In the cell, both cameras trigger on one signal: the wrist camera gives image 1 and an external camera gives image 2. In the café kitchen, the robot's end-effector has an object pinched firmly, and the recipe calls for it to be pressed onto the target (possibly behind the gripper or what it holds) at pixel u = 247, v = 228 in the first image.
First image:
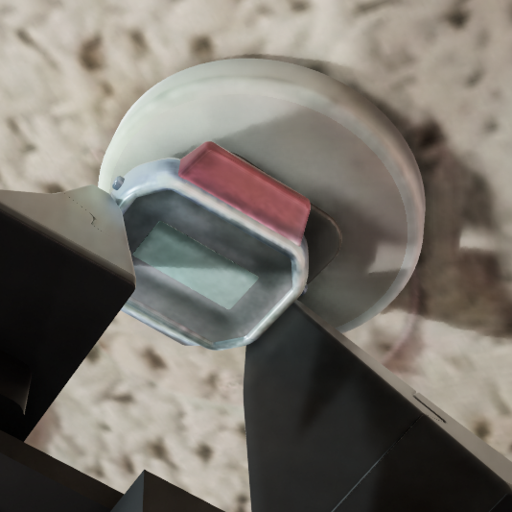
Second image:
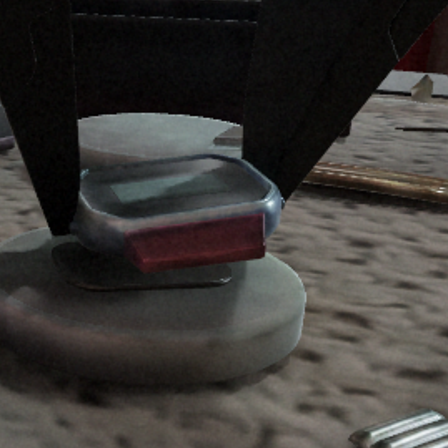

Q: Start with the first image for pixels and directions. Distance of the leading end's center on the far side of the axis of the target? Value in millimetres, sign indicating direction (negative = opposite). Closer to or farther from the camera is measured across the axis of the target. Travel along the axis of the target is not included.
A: +2
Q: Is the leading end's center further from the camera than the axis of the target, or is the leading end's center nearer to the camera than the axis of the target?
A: Further
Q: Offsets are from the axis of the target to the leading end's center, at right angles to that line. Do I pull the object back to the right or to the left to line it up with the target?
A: right
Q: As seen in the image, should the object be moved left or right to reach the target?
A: Right
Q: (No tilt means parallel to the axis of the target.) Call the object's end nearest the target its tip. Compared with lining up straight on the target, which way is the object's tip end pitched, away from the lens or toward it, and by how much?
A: Away from the lens, 2°
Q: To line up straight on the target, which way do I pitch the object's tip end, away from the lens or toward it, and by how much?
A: Toward the lens, 2°
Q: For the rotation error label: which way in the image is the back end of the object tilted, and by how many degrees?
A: Right, 7°
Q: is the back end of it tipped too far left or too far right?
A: right
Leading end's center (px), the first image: (196, 243)
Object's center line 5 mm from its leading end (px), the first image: (194, 261)
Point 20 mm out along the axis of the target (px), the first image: (225, 304)
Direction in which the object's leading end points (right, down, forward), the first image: [0.15, -0.53, 0.83]
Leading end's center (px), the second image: (168, 222)
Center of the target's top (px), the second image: (139, 260)
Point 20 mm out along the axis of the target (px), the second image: (147, 149)
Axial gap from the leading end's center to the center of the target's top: 5 mm
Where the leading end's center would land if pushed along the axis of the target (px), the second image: (165, 250)
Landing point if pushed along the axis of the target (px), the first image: (202, 225)
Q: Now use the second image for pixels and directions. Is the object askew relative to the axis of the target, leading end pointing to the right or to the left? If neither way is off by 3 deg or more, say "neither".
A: Right
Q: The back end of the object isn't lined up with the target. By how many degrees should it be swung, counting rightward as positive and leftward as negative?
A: +4°
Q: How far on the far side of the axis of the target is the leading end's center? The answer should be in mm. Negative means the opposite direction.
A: +6
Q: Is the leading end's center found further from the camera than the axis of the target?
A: Yes
